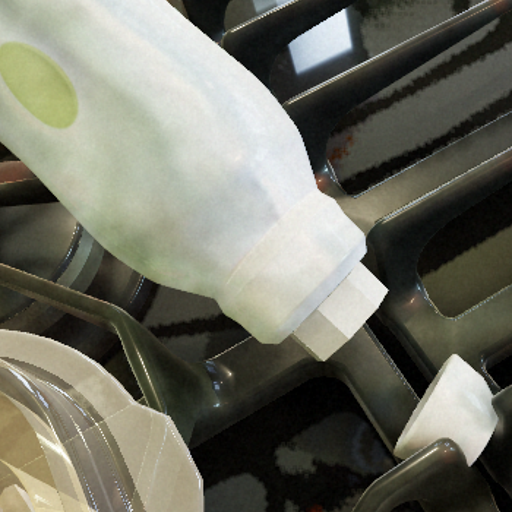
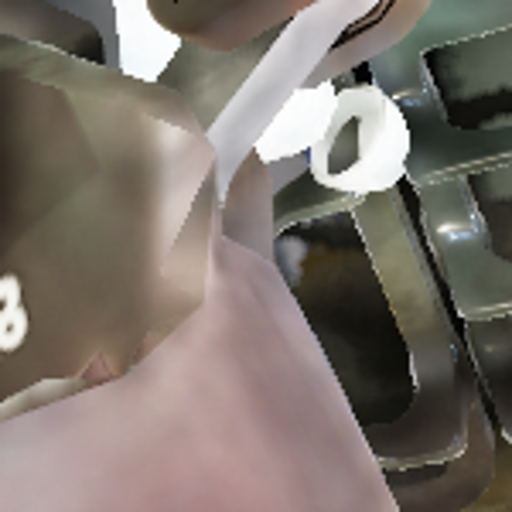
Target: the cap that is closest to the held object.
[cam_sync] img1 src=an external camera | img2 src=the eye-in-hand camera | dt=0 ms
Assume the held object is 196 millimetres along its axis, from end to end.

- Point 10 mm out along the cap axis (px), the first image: (391, 383)
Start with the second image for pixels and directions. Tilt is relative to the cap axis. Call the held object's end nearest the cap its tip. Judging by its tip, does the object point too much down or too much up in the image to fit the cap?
up
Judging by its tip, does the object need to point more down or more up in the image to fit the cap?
down
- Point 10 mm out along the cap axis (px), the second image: (320, 116)
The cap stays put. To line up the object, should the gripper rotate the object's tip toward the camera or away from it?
Rotate the tip 19° toward the camera.
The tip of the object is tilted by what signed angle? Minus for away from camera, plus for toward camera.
-19°
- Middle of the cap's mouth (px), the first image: (422, 402)
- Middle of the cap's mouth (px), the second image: (344, 131)
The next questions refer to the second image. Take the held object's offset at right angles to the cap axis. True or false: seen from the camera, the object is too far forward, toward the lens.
True
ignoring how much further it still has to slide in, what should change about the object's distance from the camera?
make it farther
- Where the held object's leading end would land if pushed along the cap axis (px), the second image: (363, 149)
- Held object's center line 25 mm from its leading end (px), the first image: (280, 257)
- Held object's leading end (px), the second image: (296, 107)
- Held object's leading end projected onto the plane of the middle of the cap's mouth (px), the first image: (439, 378)
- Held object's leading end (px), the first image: (352, 326)
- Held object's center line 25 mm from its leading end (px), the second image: (241, 78)
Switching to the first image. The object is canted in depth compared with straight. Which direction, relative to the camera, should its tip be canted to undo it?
Toward the camera
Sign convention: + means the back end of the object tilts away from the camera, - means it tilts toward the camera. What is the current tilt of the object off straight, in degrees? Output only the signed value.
-15
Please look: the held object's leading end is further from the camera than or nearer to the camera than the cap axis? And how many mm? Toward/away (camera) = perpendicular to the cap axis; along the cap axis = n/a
9.1 mm nearer
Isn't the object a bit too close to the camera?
Yes
